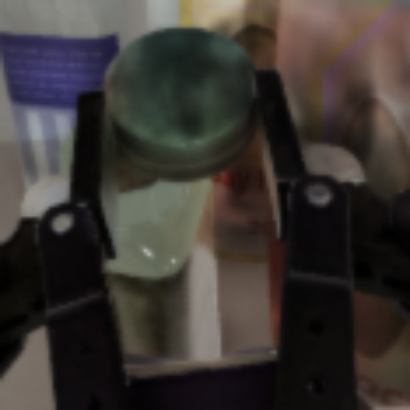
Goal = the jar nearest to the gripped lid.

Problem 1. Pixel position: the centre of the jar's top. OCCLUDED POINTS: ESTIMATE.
(121, 149)
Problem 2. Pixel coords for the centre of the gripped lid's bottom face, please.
(182, 116)
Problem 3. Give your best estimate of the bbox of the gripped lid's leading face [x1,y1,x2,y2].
[107, 60, 258, 182]
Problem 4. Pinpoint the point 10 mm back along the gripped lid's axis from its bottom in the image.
(180, 93)
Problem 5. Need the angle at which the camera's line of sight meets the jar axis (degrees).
50
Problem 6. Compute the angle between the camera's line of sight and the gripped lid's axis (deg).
40
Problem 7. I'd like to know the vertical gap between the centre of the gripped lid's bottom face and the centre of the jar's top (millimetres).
10.1
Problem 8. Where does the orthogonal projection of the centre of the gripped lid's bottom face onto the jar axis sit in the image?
(118, 122)
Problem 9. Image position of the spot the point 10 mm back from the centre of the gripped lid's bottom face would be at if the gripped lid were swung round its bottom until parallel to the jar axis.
(179, 88)
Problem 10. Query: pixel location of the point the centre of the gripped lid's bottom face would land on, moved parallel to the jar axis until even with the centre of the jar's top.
(184, 143)
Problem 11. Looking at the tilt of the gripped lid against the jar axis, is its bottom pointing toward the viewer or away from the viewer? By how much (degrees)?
12° away
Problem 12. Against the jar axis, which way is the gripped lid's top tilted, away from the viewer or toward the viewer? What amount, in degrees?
12° toward
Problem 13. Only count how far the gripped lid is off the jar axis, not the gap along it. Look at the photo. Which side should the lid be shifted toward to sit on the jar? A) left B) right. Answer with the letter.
A
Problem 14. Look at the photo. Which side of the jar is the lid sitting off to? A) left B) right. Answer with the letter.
B
